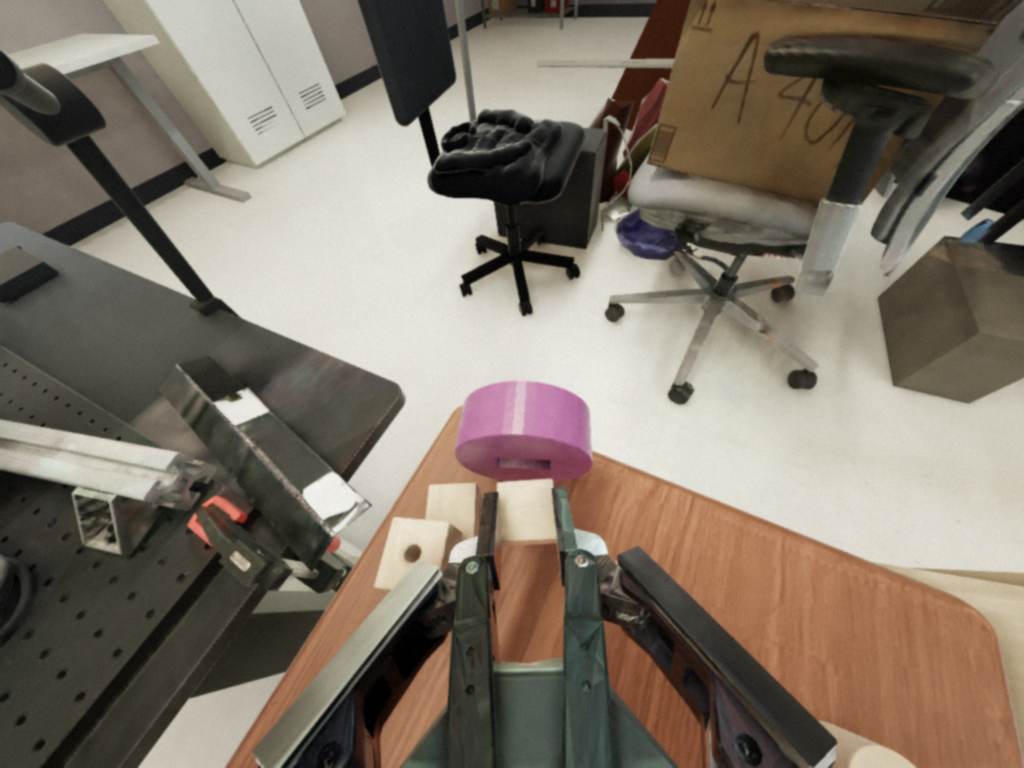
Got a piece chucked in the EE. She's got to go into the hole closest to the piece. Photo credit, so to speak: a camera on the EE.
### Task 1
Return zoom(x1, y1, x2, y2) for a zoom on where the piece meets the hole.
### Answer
zoom(430, 410, 580, 560)
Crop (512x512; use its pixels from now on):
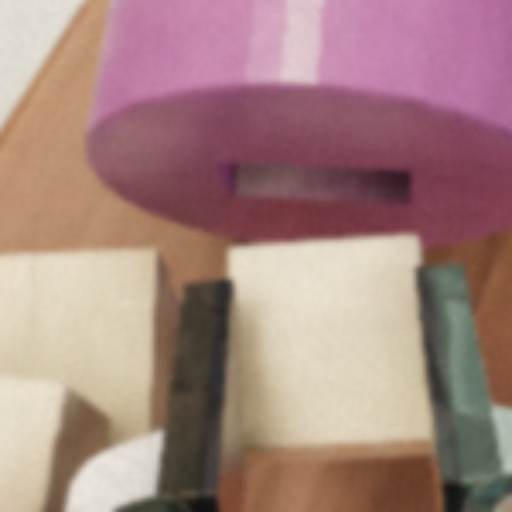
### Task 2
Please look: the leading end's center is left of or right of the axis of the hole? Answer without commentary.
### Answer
right
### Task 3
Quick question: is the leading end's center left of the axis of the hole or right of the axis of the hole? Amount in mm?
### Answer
right, 2.3 mm
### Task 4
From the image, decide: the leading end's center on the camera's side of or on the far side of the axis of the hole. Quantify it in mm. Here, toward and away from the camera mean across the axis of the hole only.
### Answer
camera's side, 2.2 mm
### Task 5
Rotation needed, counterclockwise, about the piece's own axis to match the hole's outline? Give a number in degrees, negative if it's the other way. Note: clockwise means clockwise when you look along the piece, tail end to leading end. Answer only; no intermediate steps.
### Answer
-1
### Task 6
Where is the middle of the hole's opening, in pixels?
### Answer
(315, 183)
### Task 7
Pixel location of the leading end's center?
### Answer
(325, 252)
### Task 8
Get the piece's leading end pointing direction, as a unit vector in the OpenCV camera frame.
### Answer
[-0.04, -0.83, 0.55]
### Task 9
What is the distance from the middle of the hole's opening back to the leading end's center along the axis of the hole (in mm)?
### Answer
11.9 mm
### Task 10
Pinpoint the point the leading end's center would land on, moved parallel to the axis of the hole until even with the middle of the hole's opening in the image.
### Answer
(329, 180)
